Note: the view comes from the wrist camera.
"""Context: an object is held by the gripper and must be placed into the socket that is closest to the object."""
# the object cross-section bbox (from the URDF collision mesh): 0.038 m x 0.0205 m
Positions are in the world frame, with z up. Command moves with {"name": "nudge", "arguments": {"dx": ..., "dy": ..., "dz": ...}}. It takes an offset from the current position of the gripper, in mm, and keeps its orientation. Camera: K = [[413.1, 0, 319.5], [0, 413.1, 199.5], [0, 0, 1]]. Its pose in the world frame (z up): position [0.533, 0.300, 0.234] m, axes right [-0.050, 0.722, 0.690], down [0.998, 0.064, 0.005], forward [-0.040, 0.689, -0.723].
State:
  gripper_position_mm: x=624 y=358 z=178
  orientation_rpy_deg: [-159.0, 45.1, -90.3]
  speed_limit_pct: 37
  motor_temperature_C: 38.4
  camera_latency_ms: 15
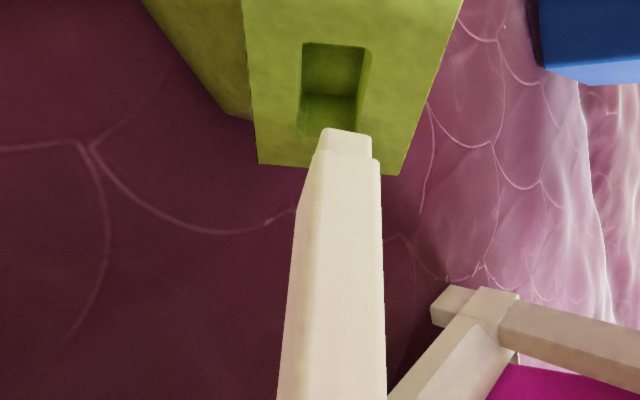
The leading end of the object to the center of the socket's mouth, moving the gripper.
{"name": "nudge", "arguments": {"dx": -20, "dy": -9, "dz": 5}}
